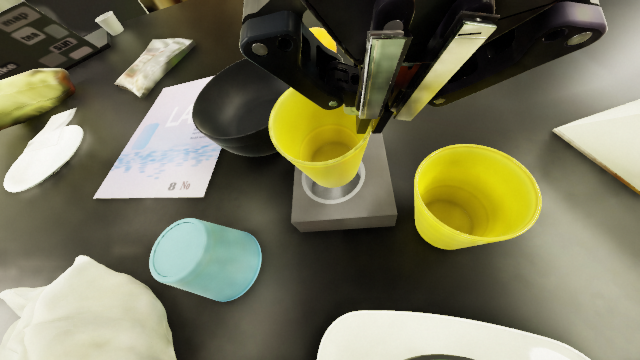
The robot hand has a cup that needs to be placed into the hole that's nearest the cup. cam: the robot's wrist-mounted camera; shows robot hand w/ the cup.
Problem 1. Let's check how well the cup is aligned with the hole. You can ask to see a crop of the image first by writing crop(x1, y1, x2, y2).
crop(260, 90, 410, 240)
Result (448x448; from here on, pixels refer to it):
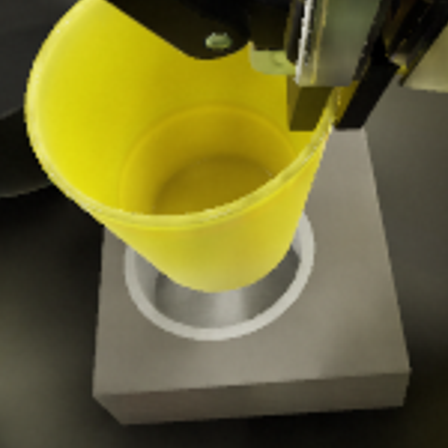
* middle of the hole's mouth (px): [216, 251]
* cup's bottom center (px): [218, 221]
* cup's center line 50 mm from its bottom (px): [197, 148]
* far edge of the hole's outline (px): [196, 188]
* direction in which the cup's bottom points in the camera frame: [0.18, 0.35, 0.92]
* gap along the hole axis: 14 mm
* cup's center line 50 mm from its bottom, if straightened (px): [190, 128]
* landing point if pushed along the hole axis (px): [225, 241]
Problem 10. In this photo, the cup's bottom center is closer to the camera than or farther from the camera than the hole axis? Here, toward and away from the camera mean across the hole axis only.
farther
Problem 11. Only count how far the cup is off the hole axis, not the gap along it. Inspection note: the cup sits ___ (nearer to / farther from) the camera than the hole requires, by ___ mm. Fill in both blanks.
Farther from, 3 mm
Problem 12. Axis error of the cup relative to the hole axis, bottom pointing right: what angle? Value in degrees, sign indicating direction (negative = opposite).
0
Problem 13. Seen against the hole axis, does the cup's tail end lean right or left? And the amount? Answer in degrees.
0 deg
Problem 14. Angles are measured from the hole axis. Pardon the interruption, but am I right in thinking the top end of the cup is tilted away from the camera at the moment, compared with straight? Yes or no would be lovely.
No
